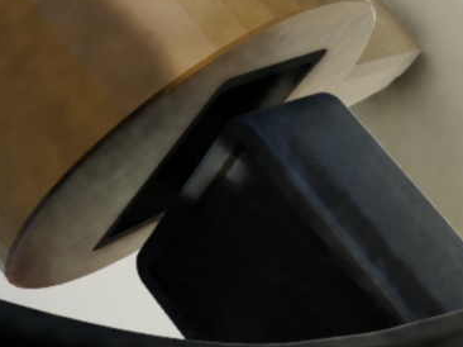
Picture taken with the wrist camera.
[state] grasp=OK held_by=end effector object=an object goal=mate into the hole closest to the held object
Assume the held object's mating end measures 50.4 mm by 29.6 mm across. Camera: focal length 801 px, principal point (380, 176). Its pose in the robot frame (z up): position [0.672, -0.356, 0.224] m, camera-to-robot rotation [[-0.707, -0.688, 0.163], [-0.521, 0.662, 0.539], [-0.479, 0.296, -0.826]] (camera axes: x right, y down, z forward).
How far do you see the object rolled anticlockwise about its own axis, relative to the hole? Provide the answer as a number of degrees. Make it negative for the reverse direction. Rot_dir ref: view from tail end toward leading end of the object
0
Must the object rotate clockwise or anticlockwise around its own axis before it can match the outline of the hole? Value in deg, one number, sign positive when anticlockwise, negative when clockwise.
0
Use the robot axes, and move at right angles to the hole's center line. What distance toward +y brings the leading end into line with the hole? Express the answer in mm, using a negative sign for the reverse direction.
5.5
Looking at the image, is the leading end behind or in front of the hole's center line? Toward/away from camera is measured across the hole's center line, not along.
in front
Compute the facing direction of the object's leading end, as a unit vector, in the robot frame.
[1.00, -0.05, -0.07]
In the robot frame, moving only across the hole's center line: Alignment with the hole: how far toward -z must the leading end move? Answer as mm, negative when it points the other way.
6.2
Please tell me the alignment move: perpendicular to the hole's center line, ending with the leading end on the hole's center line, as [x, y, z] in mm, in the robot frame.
[0.7, 5.5, -6.2]
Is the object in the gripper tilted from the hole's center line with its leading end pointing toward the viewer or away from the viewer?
away
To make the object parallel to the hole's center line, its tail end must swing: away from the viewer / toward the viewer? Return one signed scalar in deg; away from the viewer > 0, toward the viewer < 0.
6
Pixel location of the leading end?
(226, 172)
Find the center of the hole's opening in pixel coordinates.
(209, 151)
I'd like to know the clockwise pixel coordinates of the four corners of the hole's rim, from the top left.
(221, 91), (315, 60), (200, 194), (105, 240)
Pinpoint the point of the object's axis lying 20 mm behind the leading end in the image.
(286, 245)
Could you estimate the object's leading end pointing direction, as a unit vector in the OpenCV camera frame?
[-0.65, -0.74, 0.19]
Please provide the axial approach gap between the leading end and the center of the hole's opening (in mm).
7.9
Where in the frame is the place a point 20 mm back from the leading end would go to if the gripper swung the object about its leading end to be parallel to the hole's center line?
(286, 247)
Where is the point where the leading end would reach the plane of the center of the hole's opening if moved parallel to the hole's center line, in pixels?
(202, 143)
